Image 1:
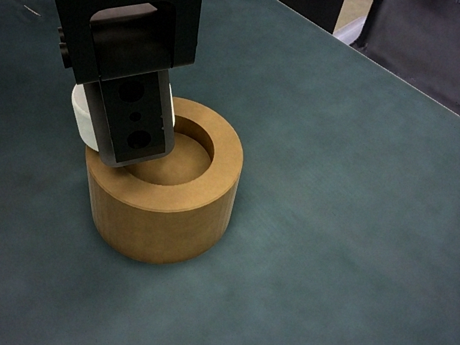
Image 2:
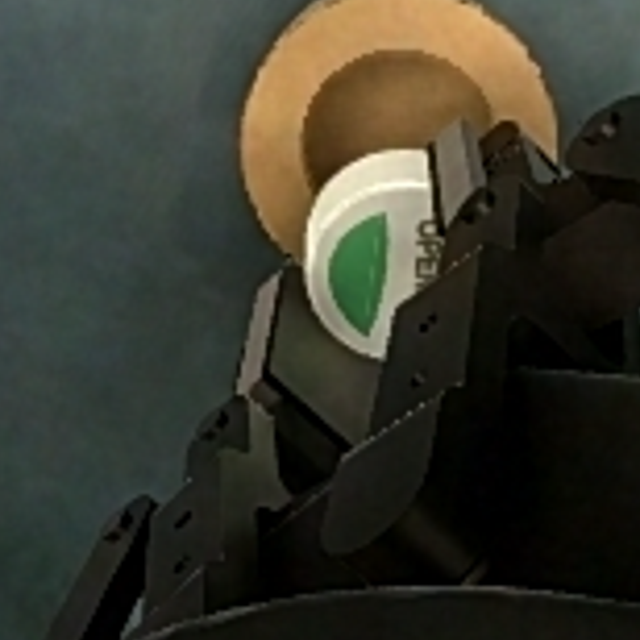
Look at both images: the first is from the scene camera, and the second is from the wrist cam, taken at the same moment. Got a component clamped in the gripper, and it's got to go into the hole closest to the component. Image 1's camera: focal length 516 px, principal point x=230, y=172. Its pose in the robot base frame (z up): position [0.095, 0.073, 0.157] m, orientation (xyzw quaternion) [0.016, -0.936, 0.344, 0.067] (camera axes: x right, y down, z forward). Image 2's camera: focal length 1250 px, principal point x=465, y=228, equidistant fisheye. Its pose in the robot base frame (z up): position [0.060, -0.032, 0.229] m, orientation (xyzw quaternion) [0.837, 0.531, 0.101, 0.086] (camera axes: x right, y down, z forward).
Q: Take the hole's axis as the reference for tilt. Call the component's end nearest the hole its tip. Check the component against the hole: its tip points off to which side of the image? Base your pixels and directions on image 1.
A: Right
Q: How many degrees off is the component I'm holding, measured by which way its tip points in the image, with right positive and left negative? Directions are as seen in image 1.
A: 7°
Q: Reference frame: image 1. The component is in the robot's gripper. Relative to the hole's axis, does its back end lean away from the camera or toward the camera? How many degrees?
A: 4° away
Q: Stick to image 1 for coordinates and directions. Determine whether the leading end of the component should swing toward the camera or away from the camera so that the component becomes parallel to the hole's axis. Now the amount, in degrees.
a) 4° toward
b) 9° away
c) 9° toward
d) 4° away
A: d
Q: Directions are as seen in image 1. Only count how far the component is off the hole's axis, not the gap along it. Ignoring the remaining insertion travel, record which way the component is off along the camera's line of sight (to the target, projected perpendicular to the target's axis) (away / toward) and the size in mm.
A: Away, 6.6 mm
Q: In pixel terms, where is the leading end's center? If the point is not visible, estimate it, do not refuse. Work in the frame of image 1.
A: x=127, y=123
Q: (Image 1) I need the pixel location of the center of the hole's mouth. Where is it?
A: x=166, y=147
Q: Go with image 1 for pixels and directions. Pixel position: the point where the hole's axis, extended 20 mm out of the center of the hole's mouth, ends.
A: x=169, y=102
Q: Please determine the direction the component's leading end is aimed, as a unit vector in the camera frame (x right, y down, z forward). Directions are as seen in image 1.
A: [0.00, 0.69, 0.72]
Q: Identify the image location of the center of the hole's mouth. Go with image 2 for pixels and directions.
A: x=399, y=147
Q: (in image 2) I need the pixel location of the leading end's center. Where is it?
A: x=403, y=239
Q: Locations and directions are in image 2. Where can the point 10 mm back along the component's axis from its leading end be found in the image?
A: x=405, y=265
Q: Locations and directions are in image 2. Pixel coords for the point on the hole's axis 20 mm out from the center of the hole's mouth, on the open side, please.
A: x=402, y=173
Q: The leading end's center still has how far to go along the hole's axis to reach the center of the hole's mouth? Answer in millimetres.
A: 4.2 mm
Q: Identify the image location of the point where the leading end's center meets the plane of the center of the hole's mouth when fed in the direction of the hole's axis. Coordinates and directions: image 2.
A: x=402, y=233
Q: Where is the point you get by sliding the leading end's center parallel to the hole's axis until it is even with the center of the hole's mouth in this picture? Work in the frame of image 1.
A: x=127, y=132
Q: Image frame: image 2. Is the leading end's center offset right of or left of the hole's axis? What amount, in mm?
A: 0.3 mm right
